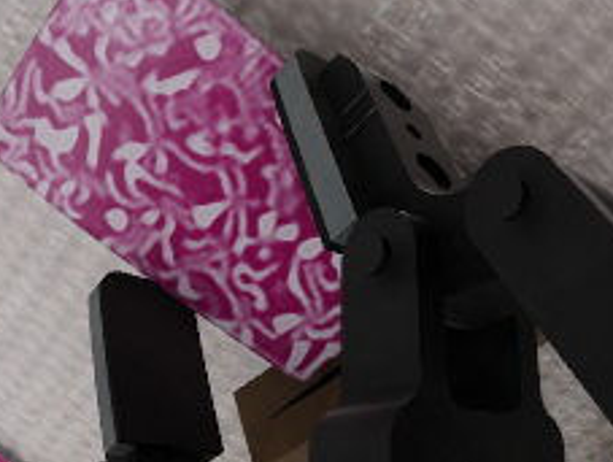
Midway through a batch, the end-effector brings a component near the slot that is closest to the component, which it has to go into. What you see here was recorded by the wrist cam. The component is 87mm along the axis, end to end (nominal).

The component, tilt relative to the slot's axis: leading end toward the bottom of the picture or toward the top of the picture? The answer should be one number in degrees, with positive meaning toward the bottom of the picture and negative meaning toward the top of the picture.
10

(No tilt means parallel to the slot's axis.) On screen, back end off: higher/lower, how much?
Higher, 10°
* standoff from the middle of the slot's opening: 10.0 mm

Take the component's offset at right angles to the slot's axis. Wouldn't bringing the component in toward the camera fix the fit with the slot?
No

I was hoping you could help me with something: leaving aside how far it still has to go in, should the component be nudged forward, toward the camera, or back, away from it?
back
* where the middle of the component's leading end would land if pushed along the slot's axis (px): (415, 323)
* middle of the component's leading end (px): (389, 311)
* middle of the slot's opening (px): (382, 340)
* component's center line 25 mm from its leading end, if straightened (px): (311, 273)

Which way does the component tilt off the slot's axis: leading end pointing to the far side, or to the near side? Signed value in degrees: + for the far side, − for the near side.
-27

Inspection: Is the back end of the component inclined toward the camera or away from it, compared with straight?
The back end is inclined 27° away from the camera.
